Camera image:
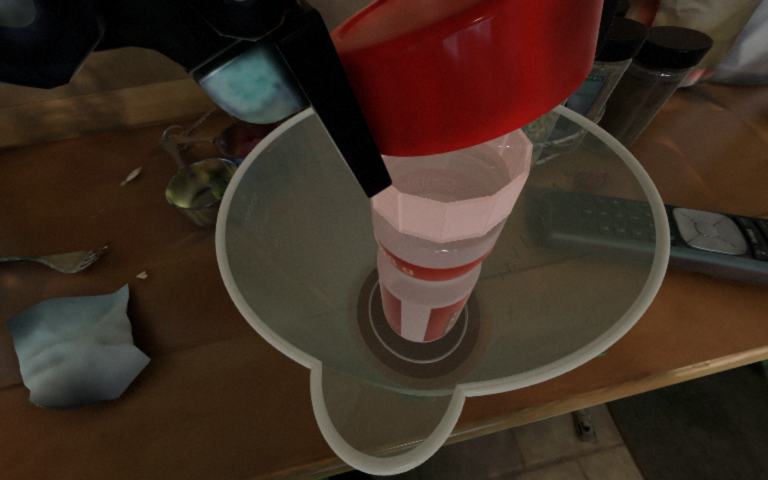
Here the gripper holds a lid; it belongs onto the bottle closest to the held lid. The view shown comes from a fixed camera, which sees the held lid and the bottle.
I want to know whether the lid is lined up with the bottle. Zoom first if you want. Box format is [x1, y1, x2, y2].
[310, 0, 700, 390]
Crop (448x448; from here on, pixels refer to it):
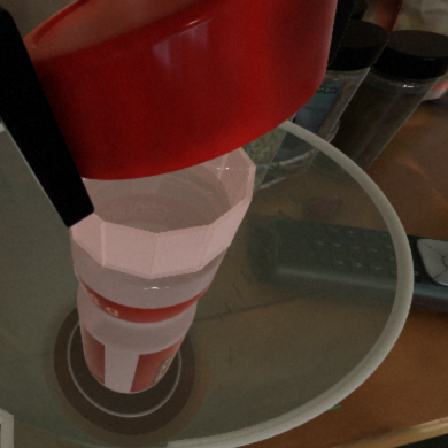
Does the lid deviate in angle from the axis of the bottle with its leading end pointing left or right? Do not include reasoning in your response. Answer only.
Right
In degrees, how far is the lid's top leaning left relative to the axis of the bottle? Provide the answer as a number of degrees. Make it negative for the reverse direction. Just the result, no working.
+18.3
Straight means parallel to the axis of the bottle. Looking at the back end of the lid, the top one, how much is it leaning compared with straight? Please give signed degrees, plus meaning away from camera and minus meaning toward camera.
+2.9°
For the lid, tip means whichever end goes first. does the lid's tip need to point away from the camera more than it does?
yes
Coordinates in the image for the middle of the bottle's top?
[155, 165]
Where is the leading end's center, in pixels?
[166, 101]
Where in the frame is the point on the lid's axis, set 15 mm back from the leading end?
[151, 16]
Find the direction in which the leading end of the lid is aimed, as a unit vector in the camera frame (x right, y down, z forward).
[0.36, 0.62, 0.70]
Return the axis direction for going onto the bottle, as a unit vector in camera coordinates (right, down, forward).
[0.07, 0.57, 0.82]
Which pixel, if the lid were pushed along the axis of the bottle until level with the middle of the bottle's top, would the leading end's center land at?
[156, 164]
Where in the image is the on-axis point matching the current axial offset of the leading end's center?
[163, 101]
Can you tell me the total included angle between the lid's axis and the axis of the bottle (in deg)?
18.6°
